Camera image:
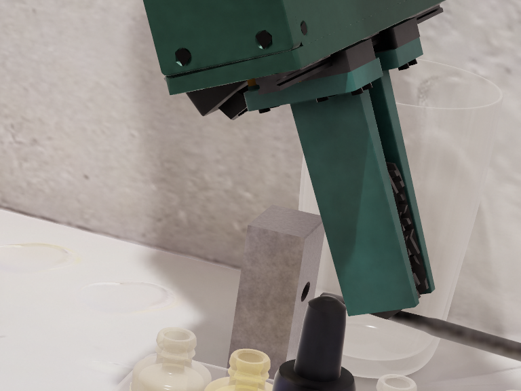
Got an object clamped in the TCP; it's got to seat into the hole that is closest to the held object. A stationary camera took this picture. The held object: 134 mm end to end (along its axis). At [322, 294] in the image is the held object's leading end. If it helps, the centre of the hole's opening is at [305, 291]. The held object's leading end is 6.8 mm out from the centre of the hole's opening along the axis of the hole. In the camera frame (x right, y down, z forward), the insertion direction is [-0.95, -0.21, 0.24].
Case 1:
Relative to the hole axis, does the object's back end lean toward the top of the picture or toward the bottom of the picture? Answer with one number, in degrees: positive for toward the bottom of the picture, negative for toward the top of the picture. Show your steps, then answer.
Leading end at [322, 294]
50 mm back along its center line: [461, 335]
If it were straight, that would be at [466, 328]
The difference has a component of 7.5 px toward the bottom of the picture
At about 3.04 px/mm, that's 7.5 / 3.04 = 2.5 mm
Its back end leans asin(2.5 / 50) = 3° that way, so its leading end points toward the top of the picture
Final answer: +3
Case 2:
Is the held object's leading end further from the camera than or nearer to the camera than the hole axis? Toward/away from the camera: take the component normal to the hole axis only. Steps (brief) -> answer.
Leading end at [322, 294], hole at [305, 291]
Gap along the axis ≈ 6.8 mm
Pushed straight in, it lands at [302, 289]
Its miss has a component of 2.9 px nearer to the camera
Scale that way ≈ 0.62 px/mm
Offset = 2.9 / 0.62 = 4.7 mm
Final answer: nearer
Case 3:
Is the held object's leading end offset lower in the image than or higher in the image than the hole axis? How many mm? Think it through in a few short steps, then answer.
Leading end at [322, 294], hole at [305, 291]
Gap along the axis ≈ 6.8 mm
Pushed straight in, it lands at [302, 289]
Its miss has a component of 1.2 px toward the top of the picture
Scale that way ≈ 2.95 px/mm
Offset = 1.2 / 2.95 = 0.4 mm
Final answer: 0.4 mm higher
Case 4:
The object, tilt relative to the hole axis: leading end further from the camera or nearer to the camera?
further
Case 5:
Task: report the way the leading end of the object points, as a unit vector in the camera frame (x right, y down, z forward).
[-0.90, -0.25, 0.35]
